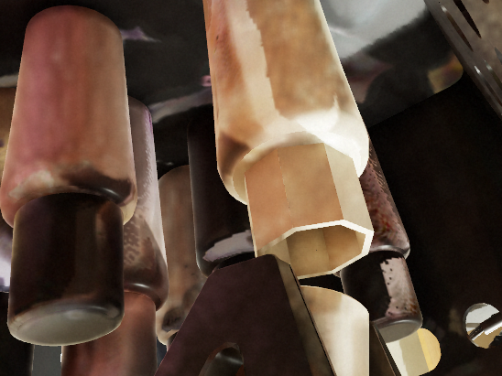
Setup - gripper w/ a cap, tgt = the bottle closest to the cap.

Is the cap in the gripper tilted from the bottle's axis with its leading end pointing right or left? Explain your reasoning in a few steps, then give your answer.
Leading end at (293, 313)
10 mm back along its center line: (290, 369)
If it were straight, that would be at (303, 368)
The difference has a component of 12.7 px left
At about 5.92 px/mm, that's 12.7 / 5.92 = 2.1 mm
Its back end leans asin(2.1 / 10) = 12° that way, so its leading end points right
Answer: right
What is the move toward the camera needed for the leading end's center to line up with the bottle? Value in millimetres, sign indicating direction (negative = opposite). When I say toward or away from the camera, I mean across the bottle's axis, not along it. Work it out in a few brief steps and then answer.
Leading end at (293, 313), bottle at (315, 252)
Gap along the axis ≈ 7.9 mm
Pushed straight on, it lands at (285, 273)
Its miss has a component of 13.9 px away from the camera
Scale that way ≈ 2.32 px/mm
Offset = 13.9 / 2.32 = 6.0 mm
Answer: 6.0
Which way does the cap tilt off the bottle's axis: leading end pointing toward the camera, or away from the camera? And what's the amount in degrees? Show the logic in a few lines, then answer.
Leading end at (293, 313)
10 mm back along its center line: (290, 369)
If it were straight, that would be at (303, 368)
The difference has a component of 0.7 px toward the camera
At about 1.7 px/mm, that's 0.7 / 1.7 = 0.4 mm
Its back end leans asin(0.4 / 10) = 2° that way, so its leading end points away from the camera
Answer: away, 2°
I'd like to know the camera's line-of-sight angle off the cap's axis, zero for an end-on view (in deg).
68°
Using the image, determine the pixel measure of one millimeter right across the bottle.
5.5
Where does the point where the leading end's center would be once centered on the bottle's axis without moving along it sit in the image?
(324, 293)
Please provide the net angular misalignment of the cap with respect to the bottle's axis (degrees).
13°
